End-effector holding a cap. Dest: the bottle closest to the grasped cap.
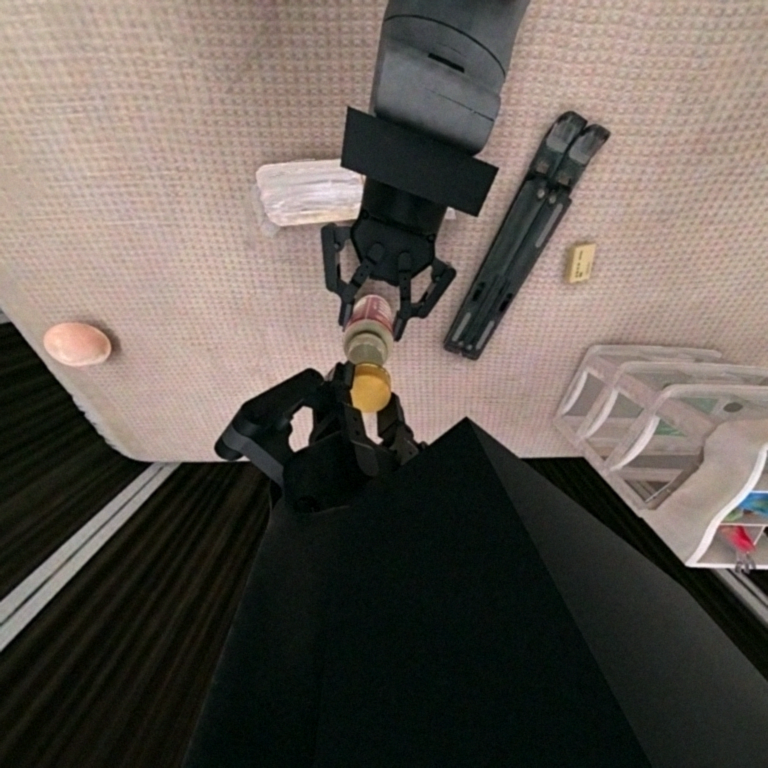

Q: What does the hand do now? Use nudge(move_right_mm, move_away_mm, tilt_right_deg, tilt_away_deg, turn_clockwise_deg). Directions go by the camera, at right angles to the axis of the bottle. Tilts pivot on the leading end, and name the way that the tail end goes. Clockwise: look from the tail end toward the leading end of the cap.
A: nudge(-4.7, -10.4, 0, -6, 0)

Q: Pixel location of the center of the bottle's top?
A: (365, 360)

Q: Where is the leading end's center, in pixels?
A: (367, 382)

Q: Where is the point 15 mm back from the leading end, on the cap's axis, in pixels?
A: (366, 393)

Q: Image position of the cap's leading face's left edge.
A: (344, 378)

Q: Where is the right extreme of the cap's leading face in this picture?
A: (391, 385)

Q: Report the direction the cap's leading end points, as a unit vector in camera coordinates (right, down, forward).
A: [0.03, -0.59, 0.80]

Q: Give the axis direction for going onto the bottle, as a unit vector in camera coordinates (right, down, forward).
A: [0.01, -0.51, 0.86]

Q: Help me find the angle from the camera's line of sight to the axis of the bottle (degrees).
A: 26 degrees

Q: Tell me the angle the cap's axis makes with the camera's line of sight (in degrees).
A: 36 degrees

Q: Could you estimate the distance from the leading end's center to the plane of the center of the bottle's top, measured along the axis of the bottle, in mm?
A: 19.6 mm

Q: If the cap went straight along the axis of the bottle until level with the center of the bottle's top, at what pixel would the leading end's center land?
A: (369, 371)

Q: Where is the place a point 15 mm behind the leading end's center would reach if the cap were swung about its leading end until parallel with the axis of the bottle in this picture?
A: (366, 391)

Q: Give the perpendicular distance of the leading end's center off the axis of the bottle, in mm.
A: 11.4 mm
